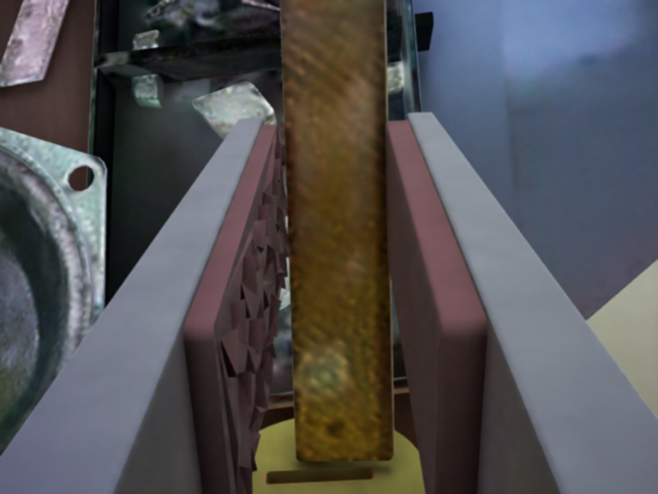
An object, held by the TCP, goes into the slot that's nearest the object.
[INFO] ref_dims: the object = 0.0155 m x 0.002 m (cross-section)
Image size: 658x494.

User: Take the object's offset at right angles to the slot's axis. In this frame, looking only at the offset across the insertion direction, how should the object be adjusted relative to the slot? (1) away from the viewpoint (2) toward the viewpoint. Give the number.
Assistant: 2
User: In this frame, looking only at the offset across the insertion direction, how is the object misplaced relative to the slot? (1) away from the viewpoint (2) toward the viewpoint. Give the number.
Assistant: 1
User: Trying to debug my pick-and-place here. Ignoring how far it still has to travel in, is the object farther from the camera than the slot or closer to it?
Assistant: Farther
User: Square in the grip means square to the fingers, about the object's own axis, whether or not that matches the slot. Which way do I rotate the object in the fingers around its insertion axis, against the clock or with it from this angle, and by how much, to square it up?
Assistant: Against the clock, 10°
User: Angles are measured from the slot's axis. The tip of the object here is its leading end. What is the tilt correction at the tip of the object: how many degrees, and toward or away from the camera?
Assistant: 6° away from the camera
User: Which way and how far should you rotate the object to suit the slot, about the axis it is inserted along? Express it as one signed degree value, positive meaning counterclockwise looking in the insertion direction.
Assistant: +10°
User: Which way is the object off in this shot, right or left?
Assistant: It's off to the right.
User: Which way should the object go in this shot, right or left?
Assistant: It should go left.
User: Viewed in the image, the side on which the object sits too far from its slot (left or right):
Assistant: Right
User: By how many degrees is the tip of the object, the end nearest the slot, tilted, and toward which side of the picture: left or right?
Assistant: 2° to the left
